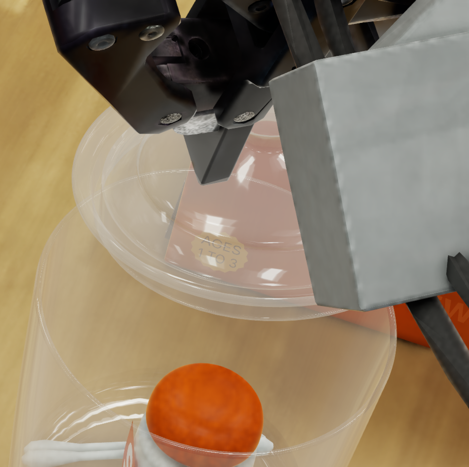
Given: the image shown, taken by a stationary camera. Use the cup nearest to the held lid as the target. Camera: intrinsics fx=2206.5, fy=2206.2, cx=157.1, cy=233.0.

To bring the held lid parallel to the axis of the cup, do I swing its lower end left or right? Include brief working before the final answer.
Lower end at (264, 209)
20 mm back along its center line: (268, 144)
If it were straight, that would be at (281, 154)
The difference has a component of 15.7 px left
At about 4.21 px/mm, that's 15.7 / 4.21 = 3.7 mm
Its top leans asin(3.7 / 20) = 11° that way, so its lower end points right
=> Left
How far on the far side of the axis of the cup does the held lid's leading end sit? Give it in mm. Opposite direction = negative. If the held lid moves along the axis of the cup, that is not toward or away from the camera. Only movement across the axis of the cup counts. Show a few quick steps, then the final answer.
Lower end at (264, 209), cup at (217, 305)
Gap along the axis ≈ 14.5 mm
Pushed straight in, it lands at (252, 247)
Its miss has a component of 64.7 px farther from the camera
Scale that way ≈ 3.05 px/mm
Offset = 64.7 / 3.05 = 21.2 mm
=> 21.2
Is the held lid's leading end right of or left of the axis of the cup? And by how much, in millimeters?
Right, 3.9 mm
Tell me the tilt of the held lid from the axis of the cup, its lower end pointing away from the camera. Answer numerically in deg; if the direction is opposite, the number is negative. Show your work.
Lower end at (264, 209)
20 mm back along its center line: (268, 144)
If it were straight, that would be at (281, 154)
The difference has a component of 7.7 px farther from the camera
At about 2.99 px/mm, that's 7.7 / 2.99 = 2.6 mm
Its top leans asin(2.6 / 20) = 7° that way, so its lower end points closer to the camera
=> -7
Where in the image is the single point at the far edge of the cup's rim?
(256, 182)
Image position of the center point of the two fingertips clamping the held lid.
(266, 135)
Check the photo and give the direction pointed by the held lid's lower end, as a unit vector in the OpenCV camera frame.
[-0.02, 0.78, 0.63]
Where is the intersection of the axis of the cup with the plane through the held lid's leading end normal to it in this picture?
(229, 266)
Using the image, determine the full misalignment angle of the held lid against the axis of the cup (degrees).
13°
